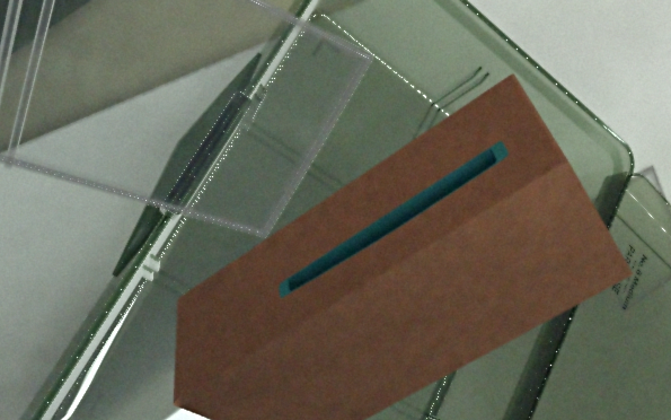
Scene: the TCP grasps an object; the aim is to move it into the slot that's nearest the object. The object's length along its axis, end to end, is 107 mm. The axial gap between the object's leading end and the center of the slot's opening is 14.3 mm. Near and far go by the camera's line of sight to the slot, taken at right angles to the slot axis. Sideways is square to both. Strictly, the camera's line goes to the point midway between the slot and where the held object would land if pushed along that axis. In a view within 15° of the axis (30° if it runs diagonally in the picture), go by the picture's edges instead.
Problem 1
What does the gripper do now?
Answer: Tilt the object's rear end 23° toward the top of the picture and 9° nearer to the camera, pivoting on its leading end. Shift the object 15.5 mm nearer to the camera. Then push it straight in.
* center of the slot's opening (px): [386, 224]
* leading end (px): [314, 156]
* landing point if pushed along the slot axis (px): [354, 194]
